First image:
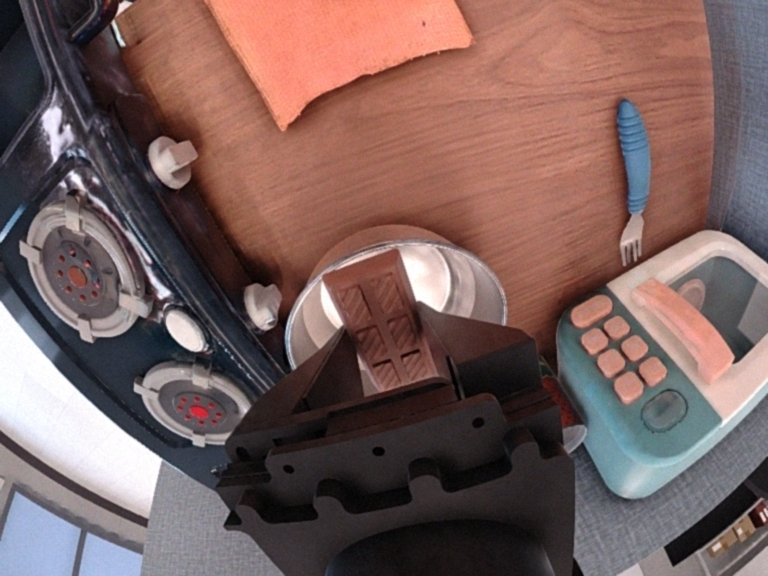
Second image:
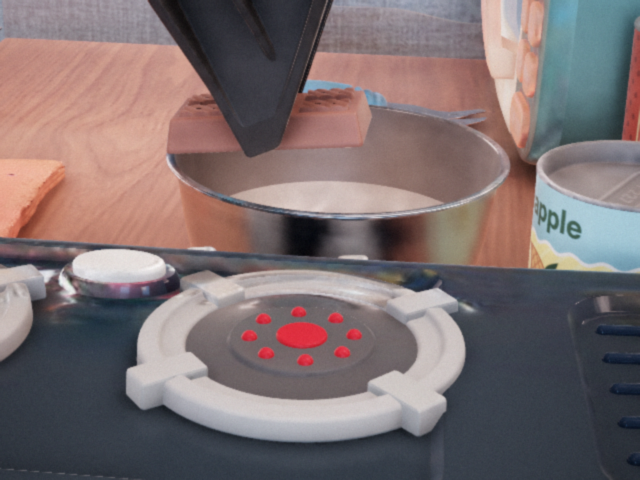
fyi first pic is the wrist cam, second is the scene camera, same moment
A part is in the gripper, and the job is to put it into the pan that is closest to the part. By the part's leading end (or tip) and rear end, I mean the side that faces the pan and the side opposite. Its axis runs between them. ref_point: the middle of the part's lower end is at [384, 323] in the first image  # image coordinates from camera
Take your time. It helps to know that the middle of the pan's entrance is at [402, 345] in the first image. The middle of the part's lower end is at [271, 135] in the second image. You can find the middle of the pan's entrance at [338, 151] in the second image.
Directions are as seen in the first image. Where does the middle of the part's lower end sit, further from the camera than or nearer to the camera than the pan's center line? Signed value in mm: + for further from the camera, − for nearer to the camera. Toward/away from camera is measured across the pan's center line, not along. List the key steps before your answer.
The first image: leading end at [384, 323], pan at [402, 345]
The second image: leading end at [271, 135], pan at [338, 151]
Let g be the gap along the axis, d the offset away from the first image's camera, and s the offset to the right in the first image
s ≈ -5.7 mm
In the first image it looks -12.1 mm out along the axis: 0.7 g + 0.71 d + 0.02 s = -12.1
In the second image it looks 5.0 mm out along the axis: 0.95 g - 0.07 d + 0.32 s = 5.0
Solving: g = 5.5 mm, d = -22.3 mm
Answer: -22.3

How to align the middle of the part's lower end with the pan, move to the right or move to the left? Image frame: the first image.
right

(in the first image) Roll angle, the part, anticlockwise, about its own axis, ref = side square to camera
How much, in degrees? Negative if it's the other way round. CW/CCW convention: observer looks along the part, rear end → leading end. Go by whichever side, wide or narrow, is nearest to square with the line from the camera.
+8

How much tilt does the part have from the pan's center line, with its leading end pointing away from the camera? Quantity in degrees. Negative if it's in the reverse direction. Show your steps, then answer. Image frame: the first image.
If it were straight, the part would be seen about 40° from end-on
It's seen about 34° from end-on
Its rear end leans 40 - 34 = 6° nearer to the camera, so its leading end points further from the camera
Answer: +6
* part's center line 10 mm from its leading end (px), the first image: [386, 335]
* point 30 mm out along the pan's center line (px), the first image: [414, 389]
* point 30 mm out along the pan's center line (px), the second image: [340, 68]
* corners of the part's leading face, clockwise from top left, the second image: [188, 124], [372, 117], [362, 147], [165, 154]
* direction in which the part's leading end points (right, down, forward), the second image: [0.08, 0.93, 0.37]
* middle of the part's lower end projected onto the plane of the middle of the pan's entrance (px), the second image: [271, 150]
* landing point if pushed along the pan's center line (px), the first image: [382, 315]

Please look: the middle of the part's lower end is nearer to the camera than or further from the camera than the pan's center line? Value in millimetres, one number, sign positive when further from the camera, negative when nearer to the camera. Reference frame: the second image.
-0.3

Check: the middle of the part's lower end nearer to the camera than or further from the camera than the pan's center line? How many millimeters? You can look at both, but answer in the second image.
0.3 mm nearer

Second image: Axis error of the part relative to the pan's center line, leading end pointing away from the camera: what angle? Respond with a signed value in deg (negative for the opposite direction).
-1
